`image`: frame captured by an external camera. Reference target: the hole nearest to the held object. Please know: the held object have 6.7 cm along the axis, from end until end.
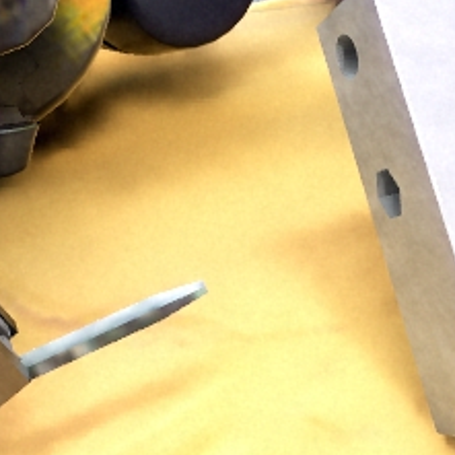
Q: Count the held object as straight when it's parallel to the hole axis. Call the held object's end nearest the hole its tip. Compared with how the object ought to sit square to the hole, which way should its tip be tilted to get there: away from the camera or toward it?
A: Away from the camera
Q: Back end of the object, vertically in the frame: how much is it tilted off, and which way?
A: 11°, down
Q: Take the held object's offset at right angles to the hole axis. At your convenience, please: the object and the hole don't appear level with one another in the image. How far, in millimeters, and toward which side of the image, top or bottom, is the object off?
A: Toward the bottom, 7.2 mm
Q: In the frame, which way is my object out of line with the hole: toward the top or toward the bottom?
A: bottom
